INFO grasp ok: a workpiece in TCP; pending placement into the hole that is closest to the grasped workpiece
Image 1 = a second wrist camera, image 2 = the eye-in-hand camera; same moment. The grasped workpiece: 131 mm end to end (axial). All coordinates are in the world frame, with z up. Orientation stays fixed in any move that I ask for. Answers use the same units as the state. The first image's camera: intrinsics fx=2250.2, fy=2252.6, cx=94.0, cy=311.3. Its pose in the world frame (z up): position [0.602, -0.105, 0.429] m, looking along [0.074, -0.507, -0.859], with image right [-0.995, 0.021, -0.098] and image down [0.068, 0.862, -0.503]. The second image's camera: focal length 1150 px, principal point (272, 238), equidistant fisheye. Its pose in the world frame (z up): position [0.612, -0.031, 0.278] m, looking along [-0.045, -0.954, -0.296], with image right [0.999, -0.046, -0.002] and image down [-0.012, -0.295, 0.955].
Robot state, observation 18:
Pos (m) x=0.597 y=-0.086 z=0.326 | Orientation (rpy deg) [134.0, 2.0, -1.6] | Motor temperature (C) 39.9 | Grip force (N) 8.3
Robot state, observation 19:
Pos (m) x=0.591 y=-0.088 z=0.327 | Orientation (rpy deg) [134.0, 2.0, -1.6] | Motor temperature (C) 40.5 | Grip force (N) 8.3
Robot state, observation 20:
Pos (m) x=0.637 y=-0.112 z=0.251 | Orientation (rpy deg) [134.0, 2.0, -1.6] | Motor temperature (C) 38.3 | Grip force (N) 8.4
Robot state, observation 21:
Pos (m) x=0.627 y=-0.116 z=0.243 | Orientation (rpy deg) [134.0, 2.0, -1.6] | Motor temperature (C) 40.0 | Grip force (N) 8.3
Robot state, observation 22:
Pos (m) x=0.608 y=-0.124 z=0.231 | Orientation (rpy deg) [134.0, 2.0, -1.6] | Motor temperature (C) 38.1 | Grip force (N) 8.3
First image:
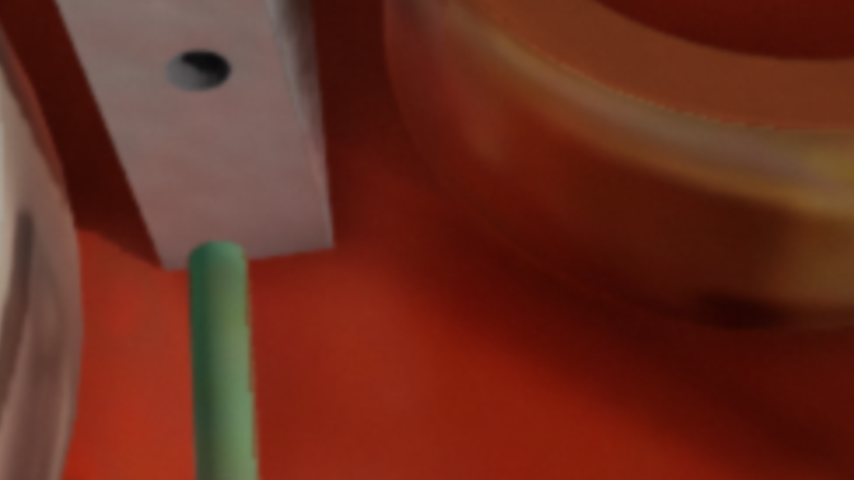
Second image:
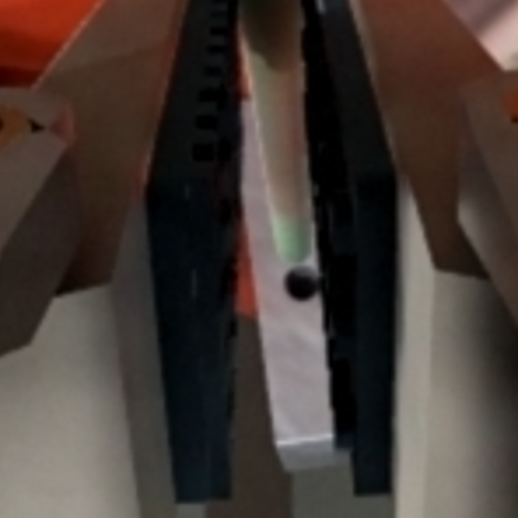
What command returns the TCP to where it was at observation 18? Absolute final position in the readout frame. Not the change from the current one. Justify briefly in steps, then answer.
Now at x=0.608 y=-0.124 z=0.231
Move by x=-0.011 y=0.038 z=0.095
x: 0.608 - 0.011 = 0.597
y: -0.124 + 0.038 = -0.086
z: 0.231 + 0.095 = 0.326
Answer: x=0.597 y=-0.086 z=0.326
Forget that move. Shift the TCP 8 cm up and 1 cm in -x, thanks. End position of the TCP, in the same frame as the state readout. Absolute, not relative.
x=0.598 y=-0.124 z=0.311
